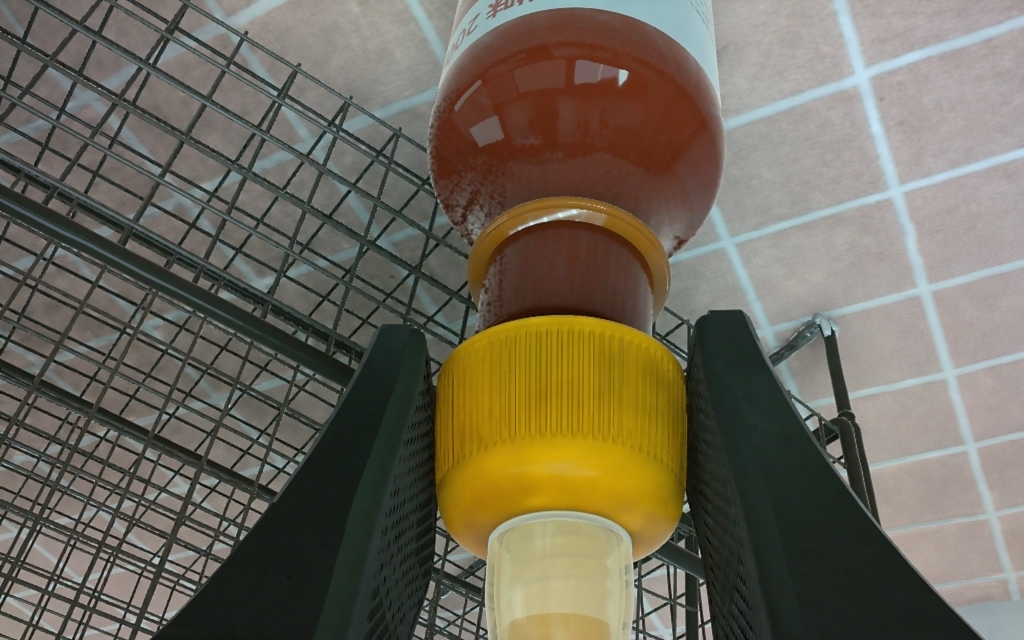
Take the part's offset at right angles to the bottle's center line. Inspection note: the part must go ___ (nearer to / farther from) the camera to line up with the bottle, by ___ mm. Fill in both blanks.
Farther from, 2.0 mm
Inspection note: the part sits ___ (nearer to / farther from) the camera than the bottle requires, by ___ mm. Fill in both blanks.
Nearer to, 2.0 mm
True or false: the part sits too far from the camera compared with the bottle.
False
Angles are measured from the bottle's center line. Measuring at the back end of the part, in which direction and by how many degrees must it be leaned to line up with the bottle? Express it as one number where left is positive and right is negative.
+4°
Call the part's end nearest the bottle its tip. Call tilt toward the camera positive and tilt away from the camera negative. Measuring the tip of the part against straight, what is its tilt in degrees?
+9°
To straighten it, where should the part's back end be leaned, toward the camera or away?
It should be leaned toward the camera.
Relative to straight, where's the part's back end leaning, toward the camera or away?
It's leaning away from the camera.
